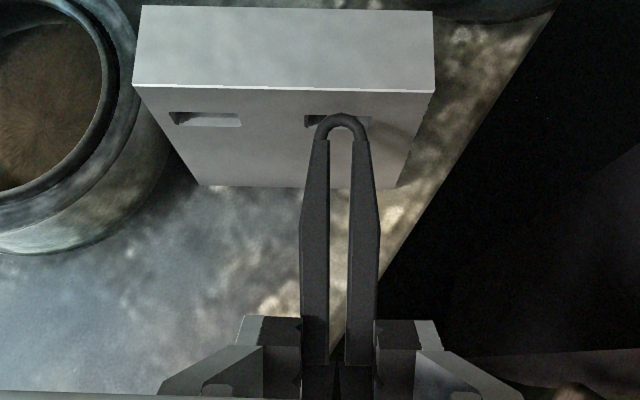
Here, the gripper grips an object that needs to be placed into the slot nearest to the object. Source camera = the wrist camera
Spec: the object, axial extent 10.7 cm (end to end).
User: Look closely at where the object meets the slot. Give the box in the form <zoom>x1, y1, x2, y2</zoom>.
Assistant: <zoom>200, 10, 550, 360</zoom>
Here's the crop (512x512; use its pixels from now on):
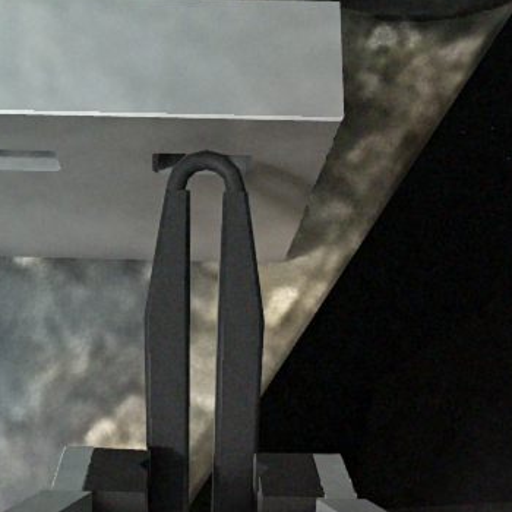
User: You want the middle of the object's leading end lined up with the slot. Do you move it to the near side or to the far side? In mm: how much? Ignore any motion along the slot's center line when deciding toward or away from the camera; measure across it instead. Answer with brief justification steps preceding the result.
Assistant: Leading end at [206, 150], slot at [202, 164]
Gap along the axis ≈ 2.2 mm
Pushed straight in, it lands at [206, 140]
Its miss has a component of 23.9 px to the near side
Scale that way ≈ 2.1 px/mm
Offset = 23.9 / 2.1 = 11.4 mm
So: Far side, 11.4 mm
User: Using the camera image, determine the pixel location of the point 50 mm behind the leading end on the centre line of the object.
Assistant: [202, 404]
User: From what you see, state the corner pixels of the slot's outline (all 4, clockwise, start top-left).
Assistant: [151, 152], [254, 155], [250, 175], [152, 173]
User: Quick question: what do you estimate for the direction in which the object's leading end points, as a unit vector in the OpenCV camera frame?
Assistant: [0.03, -0.96, 0.28]
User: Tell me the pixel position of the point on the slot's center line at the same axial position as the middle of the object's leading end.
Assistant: [202, 174]
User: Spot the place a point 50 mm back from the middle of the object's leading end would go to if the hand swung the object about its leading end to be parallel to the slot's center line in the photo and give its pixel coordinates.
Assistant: [202, 404]
